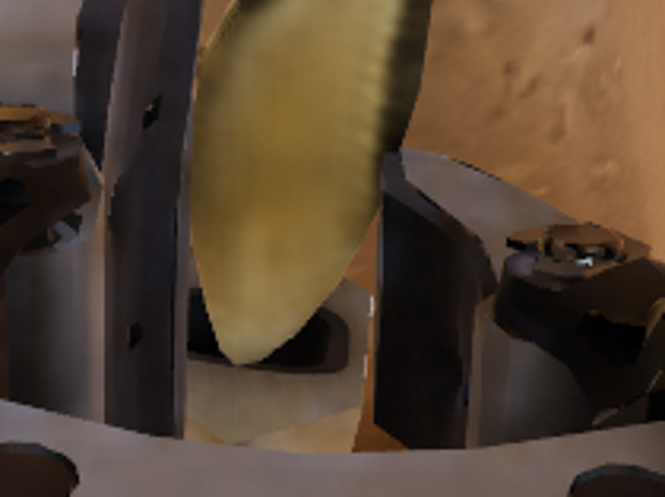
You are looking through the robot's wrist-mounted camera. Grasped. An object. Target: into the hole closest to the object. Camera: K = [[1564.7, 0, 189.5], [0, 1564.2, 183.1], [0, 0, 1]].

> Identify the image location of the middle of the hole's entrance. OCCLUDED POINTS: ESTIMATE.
(248, 329)

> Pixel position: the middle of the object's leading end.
(239, 360)

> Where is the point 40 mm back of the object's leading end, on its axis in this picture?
(325, 60)

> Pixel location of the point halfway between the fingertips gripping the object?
(291, 208)

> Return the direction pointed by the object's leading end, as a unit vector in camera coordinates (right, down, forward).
[-0.16, 0.71, 0.69]

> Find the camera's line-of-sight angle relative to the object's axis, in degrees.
41°

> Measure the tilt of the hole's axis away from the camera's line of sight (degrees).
36°

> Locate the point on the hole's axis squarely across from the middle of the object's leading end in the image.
(249, 320)

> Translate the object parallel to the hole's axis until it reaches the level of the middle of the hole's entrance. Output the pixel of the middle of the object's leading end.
(238, 369)

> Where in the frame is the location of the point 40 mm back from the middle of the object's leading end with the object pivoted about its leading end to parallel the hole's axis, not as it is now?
(281, 82)

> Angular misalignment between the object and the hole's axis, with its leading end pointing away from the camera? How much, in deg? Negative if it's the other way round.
-5

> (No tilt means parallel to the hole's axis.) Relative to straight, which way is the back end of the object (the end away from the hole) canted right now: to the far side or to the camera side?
Far side

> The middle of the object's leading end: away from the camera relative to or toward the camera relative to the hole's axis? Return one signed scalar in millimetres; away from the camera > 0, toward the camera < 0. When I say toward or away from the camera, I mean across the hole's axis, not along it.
-5

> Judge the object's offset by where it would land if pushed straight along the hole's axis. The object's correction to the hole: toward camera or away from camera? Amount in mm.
Away from camera, 5 mm.
